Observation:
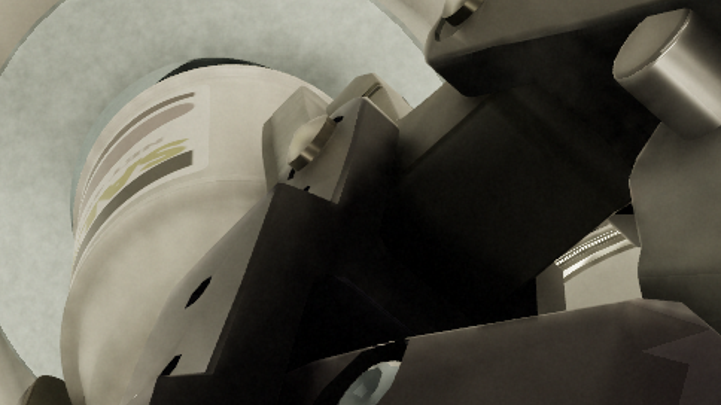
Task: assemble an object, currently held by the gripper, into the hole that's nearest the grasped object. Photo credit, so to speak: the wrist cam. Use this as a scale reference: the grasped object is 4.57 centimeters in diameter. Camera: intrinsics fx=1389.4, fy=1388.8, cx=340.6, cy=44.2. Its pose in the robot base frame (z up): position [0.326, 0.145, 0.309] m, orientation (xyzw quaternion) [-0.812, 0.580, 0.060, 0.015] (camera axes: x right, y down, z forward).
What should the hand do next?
Tilt the object's rear end 11° to the left and 7° toward the top of the picture, pivoting on its leading end. Move the object 5 mm to the left and 1 mm toward the bottom of the picture. Then guide it straight in.
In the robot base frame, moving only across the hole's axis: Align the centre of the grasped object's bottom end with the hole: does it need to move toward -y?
no
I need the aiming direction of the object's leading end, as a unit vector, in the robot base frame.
[0.05, 0.22, -0.97]
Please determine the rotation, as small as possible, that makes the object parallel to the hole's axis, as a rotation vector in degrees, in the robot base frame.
[-13, 3, 0]
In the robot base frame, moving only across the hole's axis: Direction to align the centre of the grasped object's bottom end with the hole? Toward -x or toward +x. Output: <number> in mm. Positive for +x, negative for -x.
-2
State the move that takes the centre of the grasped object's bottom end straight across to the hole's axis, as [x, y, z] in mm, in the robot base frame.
[-2.1, 4.2, 0.0]
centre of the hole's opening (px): [216, 208]
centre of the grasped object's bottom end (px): [232, 216]
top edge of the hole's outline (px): [216, 57]
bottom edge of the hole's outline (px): [217, 357]
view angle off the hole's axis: 15°
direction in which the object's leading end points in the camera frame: [-0.08, -0.17, 0.98]
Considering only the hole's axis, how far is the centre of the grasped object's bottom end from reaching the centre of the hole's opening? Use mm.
Hard to tell from nearly end-on: roughly 0 to 14 mm. A side view would settle it.
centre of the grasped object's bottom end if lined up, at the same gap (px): [201, 220]
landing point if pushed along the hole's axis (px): [246, 205]
